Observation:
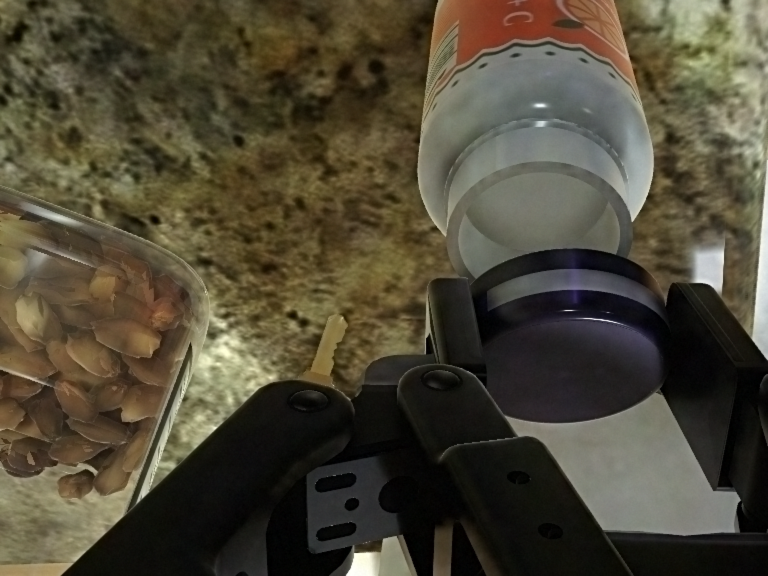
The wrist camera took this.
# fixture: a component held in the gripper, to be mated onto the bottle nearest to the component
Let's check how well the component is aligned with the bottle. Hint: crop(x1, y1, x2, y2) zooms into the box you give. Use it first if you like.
crop(338, 40, 768, 470)
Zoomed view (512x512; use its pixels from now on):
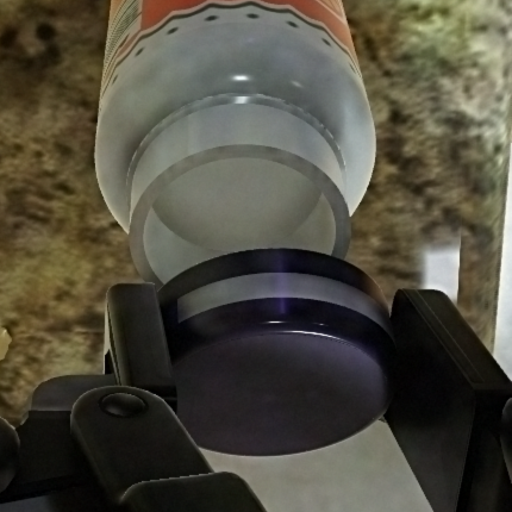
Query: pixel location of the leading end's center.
(262, 323)
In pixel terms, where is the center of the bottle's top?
(238, 238)
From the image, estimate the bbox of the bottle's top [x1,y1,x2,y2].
[127, 143, 351, 322]
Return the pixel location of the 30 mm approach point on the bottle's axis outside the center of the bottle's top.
(247, 363)
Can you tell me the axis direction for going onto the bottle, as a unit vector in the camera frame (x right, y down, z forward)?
[0.09, -0.63, 0.77]
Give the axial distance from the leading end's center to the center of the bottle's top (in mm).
7.6
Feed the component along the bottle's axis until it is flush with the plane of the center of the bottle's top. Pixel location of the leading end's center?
(259, 294)
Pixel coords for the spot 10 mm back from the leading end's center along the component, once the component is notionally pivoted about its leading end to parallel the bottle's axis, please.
(266, 364)
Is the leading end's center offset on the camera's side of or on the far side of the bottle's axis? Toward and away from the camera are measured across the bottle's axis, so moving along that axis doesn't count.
far side
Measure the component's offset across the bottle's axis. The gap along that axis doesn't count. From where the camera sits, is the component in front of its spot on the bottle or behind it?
behind
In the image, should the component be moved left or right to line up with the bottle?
Left
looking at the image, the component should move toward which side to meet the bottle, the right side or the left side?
the left side
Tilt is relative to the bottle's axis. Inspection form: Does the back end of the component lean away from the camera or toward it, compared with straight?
The back end leans 13° away from the camera.
